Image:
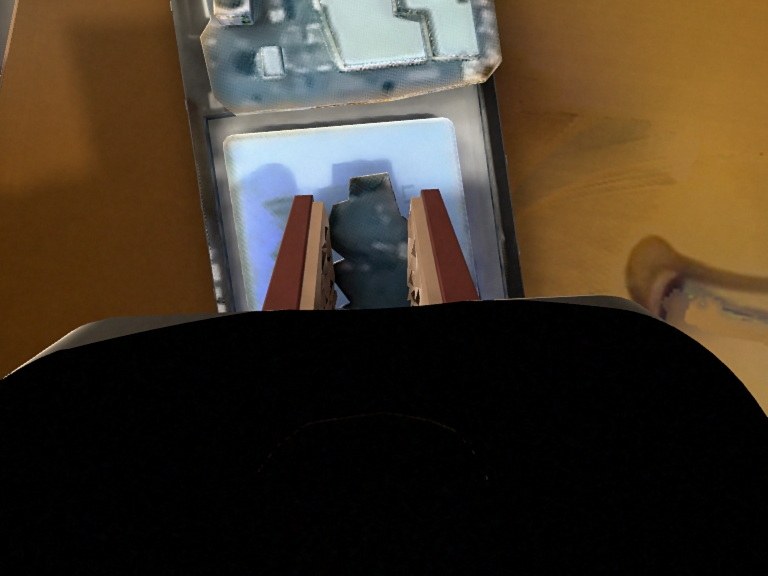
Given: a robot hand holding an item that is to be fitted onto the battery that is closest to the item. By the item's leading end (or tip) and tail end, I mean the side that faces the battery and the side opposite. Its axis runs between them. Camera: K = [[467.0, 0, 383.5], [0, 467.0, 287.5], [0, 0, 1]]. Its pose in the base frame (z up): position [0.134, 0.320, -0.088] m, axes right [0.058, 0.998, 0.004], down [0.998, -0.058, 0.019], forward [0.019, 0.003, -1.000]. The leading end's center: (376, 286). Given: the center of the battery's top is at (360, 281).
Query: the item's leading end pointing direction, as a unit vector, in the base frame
[-0.13, -0.02, -0.99]
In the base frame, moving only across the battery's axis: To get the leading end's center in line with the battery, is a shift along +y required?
no
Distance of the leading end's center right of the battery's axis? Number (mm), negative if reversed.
4
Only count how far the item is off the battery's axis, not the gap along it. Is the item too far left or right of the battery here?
right
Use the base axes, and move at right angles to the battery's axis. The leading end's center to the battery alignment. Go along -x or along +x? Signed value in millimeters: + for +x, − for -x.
-1
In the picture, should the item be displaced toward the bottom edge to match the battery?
No
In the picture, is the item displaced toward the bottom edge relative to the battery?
Yes
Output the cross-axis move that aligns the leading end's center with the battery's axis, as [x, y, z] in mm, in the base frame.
[-1.3, -3.6, 0.0]
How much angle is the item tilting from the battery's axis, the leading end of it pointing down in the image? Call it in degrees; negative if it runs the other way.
-7
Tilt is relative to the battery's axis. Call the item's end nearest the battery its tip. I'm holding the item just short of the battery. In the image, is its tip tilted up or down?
Up
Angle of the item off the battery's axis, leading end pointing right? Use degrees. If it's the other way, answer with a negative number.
-1
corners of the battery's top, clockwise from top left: (218, 135), (452, 100), (500, 426), (269, 461)
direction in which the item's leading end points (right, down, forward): [-0.03, -0.15, 0.99]
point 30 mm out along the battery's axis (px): (352, 283)
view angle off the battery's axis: 3°
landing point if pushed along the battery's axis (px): (376, 286)
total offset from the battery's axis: 4 mm
